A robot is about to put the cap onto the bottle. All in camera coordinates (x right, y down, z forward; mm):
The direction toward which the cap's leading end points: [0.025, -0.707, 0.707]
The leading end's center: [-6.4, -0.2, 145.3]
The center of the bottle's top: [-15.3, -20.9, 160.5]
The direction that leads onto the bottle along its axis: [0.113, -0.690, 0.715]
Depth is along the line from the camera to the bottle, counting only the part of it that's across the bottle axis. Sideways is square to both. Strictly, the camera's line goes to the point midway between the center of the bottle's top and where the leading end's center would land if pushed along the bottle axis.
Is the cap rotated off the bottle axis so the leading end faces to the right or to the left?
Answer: Left
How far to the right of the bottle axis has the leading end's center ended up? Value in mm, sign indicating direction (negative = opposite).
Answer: 12.5
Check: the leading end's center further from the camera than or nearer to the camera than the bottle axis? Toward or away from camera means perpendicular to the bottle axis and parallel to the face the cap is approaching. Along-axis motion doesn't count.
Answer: Further
